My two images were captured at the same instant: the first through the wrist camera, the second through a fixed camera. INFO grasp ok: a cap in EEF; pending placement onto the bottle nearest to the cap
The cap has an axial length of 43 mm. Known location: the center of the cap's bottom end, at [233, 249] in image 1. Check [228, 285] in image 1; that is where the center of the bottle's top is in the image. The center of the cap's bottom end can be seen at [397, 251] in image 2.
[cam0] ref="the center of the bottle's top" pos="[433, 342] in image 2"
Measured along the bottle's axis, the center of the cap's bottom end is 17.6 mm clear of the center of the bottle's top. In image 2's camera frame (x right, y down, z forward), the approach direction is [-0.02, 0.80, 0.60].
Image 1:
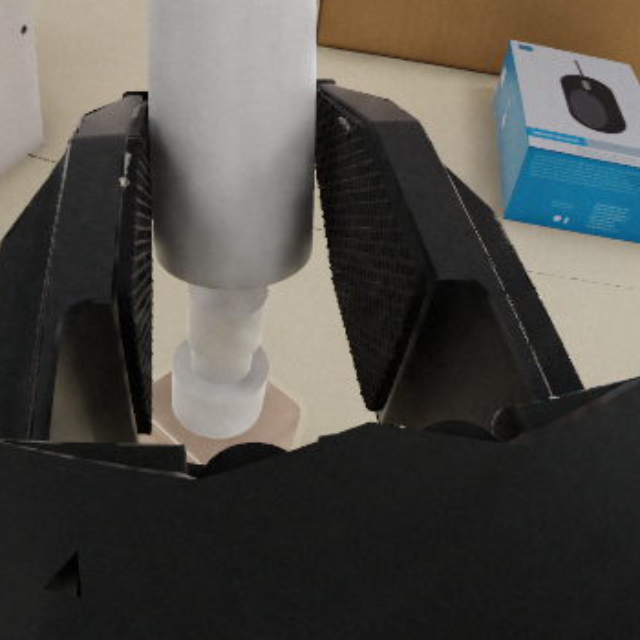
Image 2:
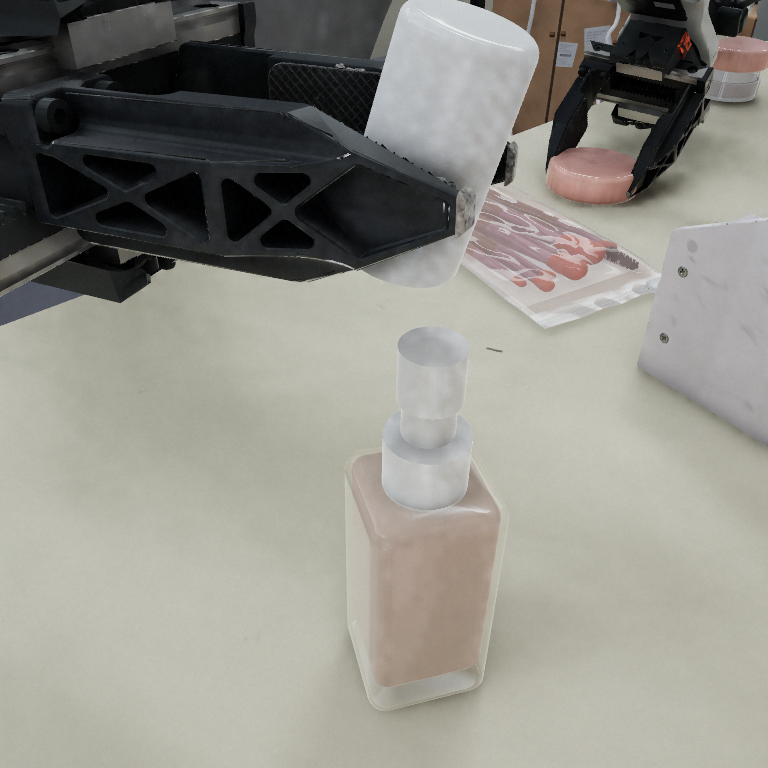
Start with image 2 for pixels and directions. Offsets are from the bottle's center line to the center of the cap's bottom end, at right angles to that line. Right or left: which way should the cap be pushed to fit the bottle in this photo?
It should be pushed to the right.
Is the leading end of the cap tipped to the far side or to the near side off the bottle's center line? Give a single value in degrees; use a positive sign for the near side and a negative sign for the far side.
-2
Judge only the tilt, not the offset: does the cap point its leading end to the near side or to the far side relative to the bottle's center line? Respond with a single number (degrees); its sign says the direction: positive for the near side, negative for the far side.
-2
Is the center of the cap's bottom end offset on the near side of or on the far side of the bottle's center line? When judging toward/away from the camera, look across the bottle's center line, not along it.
far side
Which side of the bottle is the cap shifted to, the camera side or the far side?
The far side, 4.3 mm.
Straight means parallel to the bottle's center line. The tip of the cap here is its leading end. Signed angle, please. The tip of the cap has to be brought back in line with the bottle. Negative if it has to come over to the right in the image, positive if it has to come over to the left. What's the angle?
-15°
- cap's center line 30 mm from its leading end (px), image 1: [231, 56]
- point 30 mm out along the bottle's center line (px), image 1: [241, 149]
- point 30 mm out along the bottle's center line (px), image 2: [443, 200]
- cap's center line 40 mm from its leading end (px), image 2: [468, 37]
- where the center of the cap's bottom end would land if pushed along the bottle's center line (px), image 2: [394, 328]
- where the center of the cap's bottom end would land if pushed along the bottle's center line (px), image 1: [225, 323]
